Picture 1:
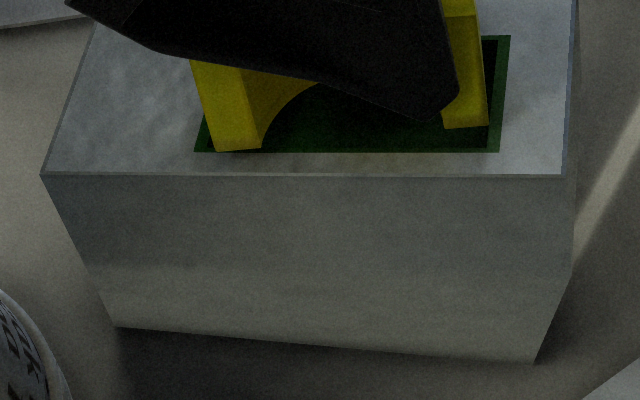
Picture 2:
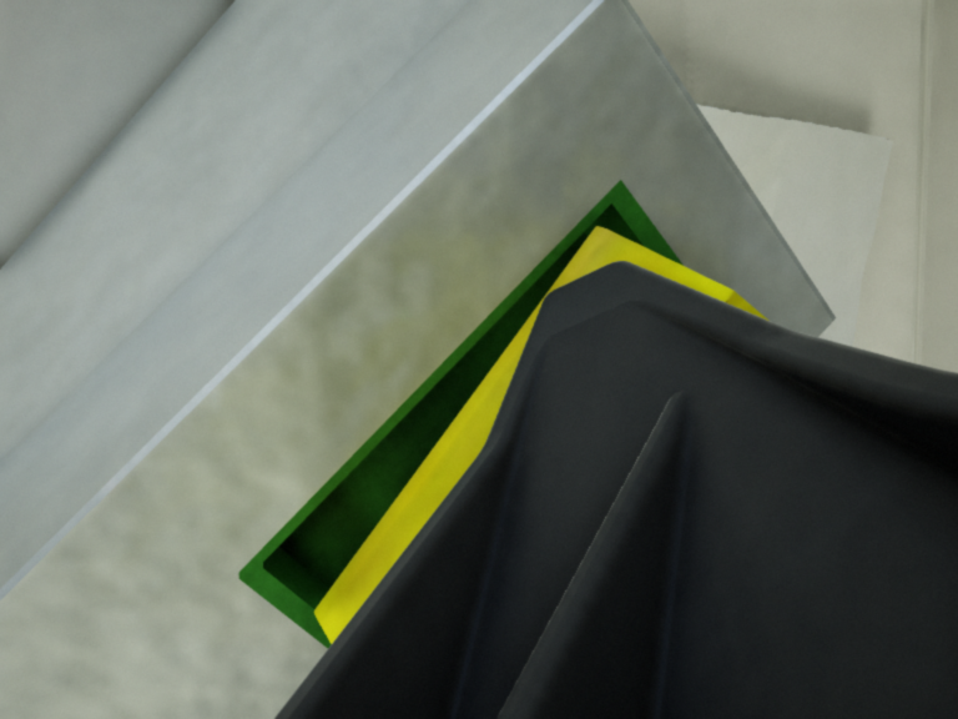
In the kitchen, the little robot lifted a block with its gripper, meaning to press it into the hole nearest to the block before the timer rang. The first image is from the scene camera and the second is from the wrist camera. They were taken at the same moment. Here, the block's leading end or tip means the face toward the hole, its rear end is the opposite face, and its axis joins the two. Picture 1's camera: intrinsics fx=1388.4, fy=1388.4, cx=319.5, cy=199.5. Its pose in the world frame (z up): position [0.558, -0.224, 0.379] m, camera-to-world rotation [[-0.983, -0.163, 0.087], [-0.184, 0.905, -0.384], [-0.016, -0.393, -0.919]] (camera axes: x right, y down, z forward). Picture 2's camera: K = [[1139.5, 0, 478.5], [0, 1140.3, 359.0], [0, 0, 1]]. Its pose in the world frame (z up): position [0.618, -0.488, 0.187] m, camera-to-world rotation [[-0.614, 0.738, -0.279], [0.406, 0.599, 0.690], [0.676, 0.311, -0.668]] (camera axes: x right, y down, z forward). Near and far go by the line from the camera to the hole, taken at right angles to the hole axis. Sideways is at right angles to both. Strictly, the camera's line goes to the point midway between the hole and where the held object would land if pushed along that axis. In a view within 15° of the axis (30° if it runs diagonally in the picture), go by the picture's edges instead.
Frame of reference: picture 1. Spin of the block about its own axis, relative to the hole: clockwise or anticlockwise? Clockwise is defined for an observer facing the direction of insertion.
Anticlockwise
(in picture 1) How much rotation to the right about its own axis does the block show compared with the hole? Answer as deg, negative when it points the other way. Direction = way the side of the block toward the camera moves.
9
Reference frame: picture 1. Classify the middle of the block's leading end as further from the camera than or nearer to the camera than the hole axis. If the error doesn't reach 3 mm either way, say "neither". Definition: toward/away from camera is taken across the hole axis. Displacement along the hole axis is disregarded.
neither
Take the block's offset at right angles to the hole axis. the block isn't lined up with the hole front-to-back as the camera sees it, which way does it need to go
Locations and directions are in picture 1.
back, away from the camera
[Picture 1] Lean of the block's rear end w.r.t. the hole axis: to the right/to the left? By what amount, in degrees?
Right, 1 degree
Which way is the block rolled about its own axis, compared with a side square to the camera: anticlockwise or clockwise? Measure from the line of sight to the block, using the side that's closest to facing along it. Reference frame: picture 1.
Clockwise
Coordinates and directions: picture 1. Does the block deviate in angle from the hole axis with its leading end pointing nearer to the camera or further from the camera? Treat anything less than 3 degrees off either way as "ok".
ok
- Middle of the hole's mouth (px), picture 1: [353, 93]
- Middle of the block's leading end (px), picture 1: [350, 92]
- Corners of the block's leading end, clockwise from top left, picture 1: [224, 60], [480, 32], [489, 126], [216, 153]
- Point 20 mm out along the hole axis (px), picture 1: [339, 31]
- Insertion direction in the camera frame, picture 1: [0.17, 0.63, 0.76]
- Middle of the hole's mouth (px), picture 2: [514, 459]
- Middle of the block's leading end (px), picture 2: [531, 474]
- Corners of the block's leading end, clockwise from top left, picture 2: [594, 224], [733, 352], [474, 703], [307, 611]
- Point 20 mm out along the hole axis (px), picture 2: [586, 520]
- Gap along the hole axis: 2.6 mm
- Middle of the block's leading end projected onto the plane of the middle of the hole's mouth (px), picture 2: [522, 467]
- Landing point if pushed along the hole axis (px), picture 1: [352, 99]
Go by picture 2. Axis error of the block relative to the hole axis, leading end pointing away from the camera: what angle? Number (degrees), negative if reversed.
1
